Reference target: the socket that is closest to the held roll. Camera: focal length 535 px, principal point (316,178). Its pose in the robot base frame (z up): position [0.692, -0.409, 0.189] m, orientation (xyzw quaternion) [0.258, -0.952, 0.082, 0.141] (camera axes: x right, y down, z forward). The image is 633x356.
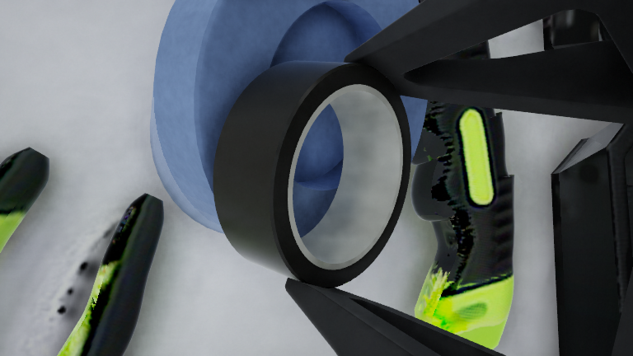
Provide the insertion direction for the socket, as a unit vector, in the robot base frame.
[0.53, 0.00, -0.85]
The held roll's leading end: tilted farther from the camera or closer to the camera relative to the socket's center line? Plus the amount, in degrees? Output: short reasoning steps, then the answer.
If it were straight, the held roll would be seen about 44° from end-on
It's seen about 48° from end-on
Its rear end leans 48 - 44 = 4° farther from the camera, so its leading end points closer to the camera
Answer: Closer, 4 deg
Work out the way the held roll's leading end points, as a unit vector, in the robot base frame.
[0.57, 0.06, -0.82]
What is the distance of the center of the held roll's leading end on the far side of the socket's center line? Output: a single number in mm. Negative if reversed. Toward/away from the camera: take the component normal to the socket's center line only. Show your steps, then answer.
Leading end at (294,166), socket at (337,98)
Gap along the axis ≈ 6.5 mm
Pushed straight in, it lands at (276,161)
Its miss has a component of 46.8 px closer to the camera
Scale that way ≈ 2.67 px/mm
Offset = 46.8 / 2.67 = 17.5 mm
Answer: -17.5
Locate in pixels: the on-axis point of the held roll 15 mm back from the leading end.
(342,176)
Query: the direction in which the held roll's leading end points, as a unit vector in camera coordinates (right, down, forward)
[-0.75, -0.17, 0.63]
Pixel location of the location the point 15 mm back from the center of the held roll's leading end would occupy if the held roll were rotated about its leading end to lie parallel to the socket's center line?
(338,178)
